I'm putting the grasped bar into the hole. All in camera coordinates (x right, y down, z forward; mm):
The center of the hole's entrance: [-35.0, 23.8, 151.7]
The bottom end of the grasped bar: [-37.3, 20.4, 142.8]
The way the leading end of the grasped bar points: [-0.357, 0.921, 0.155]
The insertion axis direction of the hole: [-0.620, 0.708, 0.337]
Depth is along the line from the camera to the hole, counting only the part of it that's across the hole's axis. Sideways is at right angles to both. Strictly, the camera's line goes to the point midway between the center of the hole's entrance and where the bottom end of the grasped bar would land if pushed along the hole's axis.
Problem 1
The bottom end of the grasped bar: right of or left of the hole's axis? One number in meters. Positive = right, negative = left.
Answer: -0.0048
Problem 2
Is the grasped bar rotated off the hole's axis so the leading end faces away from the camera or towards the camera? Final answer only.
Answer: towards
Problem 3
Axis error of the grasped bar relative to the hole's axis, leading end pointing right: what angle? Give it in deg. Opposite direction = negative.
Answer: +19
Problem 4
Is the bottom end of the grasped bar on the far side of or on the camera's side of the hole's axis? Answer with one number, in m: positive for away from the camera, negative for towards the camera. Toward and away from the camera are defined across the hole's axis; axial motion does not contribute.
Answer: -0.0075
